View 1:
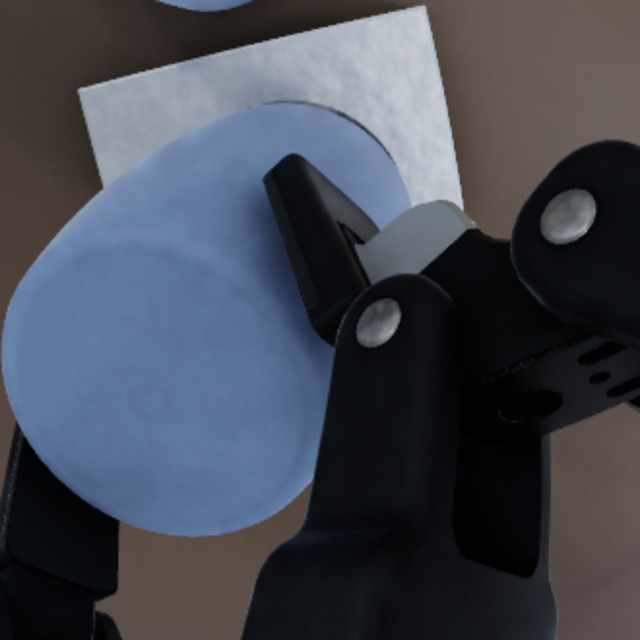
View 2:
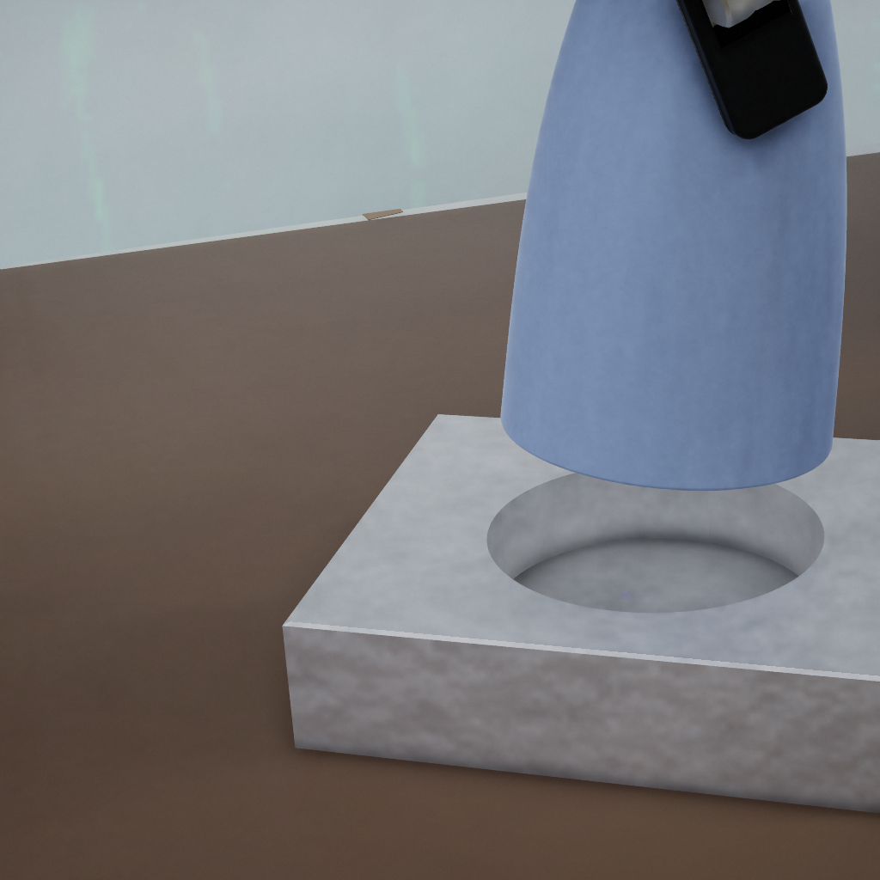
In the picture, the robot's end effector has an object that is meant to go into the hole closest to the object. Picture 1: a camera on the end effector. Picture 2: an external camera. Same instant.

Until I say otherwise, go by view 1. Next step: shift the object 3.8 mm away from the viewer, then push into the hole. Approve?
Not yet. Swing the object's tail end 6.1 degrees to the right and 2.4 degrees away from the viewer, pivoting on its leading end. Then make that move, and slide it straight in.
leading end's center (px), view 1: (284, 233)
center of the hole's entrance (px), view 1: (290, 218)
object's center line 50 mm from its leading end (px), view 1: (242, 287)
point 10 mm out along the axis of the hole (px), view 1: (287, 227)
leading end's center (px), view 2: (665, 428)
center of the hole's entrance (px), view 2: (653, 532)
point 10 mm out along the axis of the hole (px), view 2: (653, 495)
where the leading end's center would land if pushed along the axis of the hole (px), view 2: (666, 536)
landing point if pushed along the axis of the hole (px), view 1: (292, 208)
